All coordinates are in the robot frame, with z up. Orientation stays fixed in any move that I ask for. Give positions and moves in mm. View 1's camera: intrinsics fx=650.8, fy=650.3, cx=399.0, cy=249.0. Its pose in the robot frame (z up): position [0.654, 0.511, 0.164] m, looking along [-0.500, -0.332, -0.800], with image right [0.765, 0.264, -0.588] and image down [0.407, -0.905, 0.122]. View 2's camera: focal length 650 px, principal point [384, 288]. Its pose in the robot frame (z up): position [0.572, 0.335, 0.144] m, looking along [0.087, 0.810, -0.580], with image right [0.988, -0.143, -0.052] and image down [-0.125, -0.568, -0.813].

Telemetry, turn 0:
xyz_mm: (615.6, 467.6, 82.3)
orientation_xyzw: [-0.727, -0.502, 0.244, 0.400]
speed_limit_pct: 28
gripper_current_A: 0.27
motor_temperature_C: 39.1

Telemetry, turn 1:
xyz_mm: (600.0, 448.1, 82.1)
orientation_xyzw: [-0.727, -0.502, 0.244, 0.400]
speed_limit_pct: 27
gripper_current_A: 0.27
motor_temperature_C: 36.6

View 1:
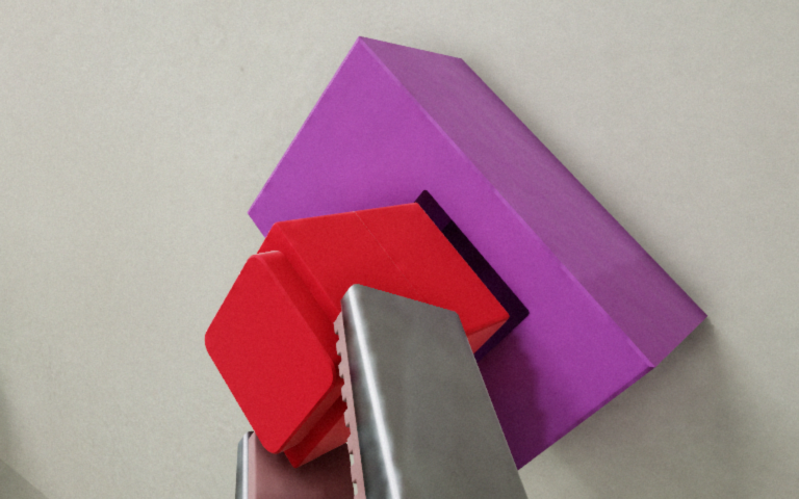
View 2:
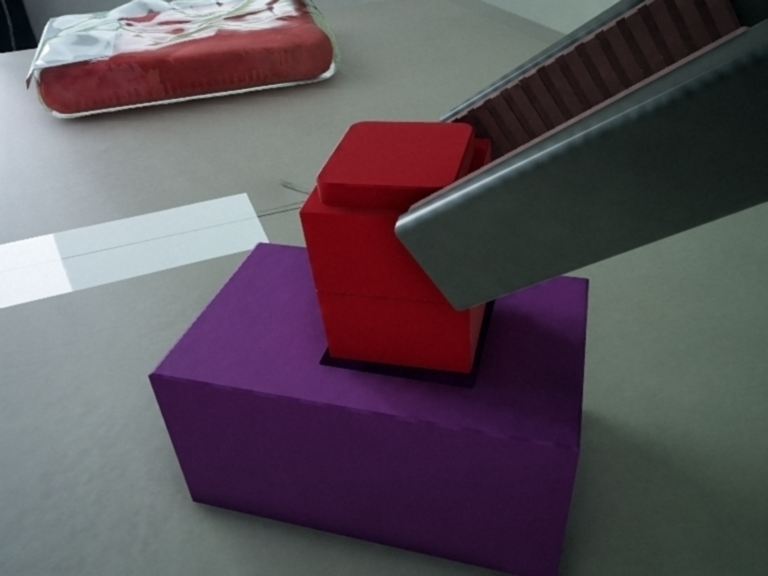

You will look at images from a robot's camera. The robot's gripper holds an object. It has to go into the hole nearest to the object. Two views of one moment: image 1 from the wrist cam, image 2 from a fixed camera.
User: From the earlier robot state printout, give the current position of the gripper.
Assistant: (600.0, 448.1, 82.1)
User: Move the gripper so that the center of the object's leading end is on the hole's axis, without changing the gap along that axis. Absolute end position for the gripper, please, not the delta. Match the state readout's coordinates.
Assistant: (599.6, 448.2, 82.1)
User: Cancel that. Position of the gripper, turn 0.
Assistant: (615.6, 467.6, 82.3)
